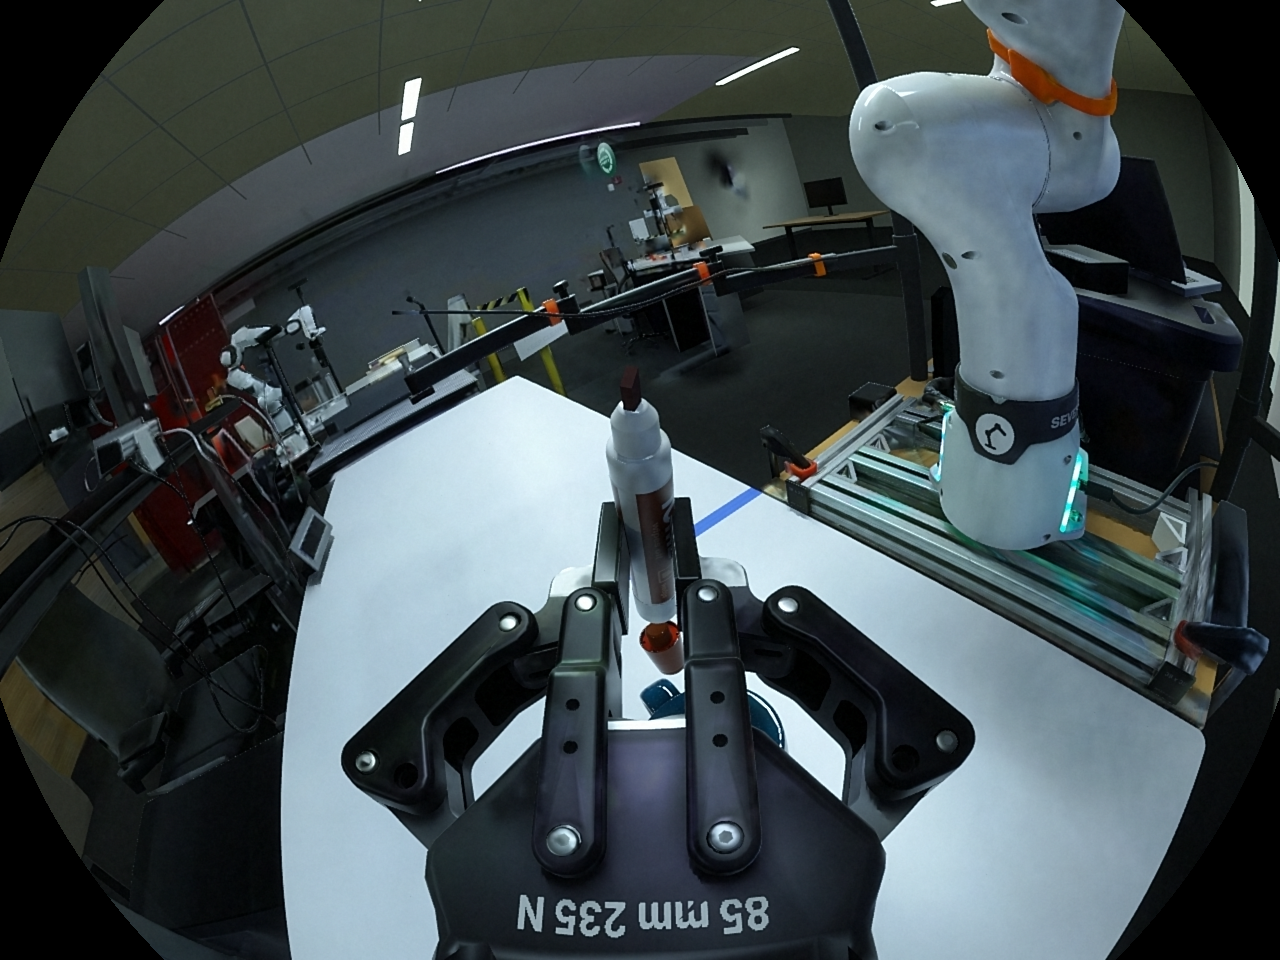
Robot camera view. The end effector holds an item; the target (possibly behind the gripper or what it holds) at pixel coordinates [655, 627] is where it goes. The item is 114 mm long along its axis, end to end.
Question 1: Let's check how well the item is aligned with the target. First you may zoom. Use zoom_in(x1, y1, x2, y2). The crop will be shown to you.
zoom_in(580, 540, 740, 700)
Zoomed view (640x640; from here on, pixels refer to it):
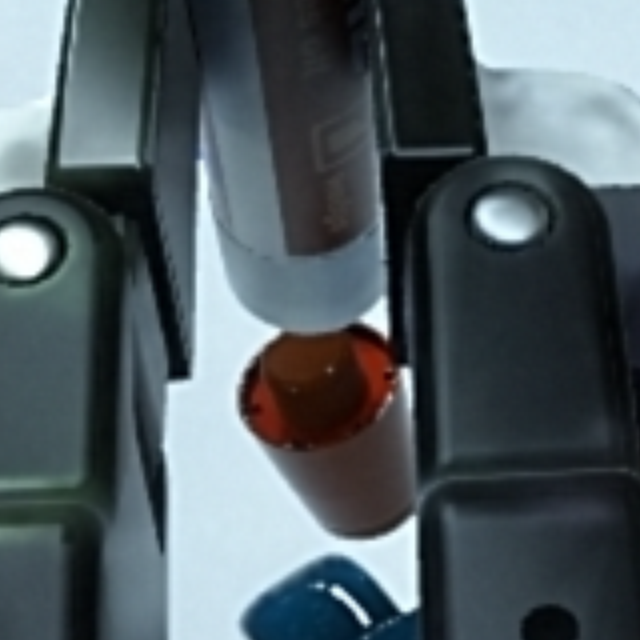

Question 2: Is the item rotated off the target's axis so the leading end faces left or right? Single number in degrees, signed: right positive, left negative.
-6.6

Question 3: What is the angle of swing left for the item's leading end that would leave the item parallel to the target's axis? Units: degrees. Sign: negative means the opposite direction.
-6.6

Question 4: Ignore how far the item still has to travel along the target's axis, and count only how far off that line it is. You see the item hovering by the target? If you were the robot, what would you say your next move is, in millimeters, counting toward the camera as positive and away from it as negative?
-1.4 mm

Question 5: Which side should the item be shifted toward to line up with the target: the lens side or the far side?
the far side

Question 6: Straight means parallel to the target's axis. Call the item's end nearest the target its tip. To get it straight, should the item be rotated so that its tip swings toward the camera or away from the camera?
Toward the camera

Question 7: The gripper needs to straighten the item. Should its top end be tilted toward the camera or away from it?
away
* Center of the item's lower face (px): (310, 256)
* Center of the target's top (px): (303, 351)
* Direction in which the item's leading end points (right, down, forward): [0.09, 0.67, 0.74]
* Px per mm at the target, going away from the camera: 6.6
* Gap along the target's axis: 14.5 mm
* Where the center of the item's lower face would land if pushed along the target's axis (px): (346, 343)
